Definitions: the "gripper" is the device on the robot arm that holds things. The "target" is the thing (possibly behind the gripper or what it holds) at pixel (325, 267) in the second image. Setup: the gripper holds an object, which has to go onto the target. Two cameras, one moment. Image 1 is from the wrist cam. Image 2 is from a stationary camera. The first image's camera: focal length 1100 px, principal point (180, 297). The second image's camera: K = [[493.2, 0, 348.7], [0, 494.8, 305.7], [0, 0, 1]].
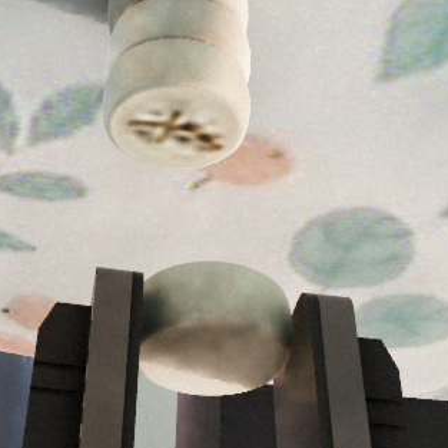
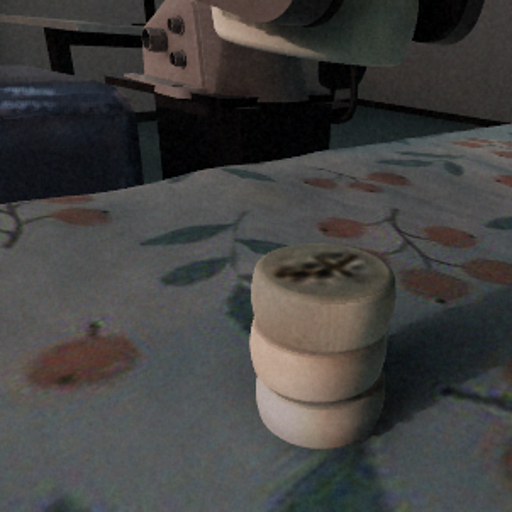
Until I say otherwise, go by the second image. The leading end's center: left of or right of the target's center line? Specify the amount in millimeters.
left, 3.6 mm
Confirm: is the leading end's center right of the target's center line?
no
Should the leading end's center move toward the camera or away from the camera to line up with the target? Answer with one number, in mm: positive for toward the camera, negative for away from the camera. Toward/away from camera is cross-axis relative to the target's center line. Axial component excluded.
-5.7
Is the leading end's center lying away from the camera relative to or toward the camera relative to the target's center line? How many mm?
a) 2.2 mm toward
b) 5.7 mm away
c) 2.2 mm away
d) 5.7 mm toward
d
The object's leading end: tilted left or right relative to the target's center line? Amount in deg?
left, 3°
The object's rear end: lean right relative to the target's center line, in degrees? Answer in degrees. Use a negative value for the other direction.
3
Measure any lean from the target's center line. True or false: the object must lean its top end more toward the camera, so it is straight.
False
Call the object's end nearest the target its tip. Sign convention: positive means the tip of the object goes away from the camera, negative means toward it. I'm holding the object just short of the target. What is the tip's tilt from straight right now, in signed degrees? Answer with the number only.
3
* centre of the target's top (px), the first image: (175, 130)
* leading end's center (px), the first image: (210, 302)
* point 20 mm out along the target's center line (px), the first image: (169, 232)
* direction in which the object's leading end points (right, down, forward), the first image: [0.03, -0.83, 0.55]
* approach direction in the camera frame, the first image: [0.04, -0.87, 0.49]
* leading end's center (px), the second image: (311, 51)
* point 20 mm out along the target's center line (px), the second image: (333, 144)
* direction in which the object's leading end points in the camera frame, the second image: [-0.14, 0.85, 0.51]
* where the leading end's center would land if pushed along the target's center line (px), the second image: (302, 280)
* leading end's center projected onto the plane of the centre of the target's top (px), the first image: (215, 133)
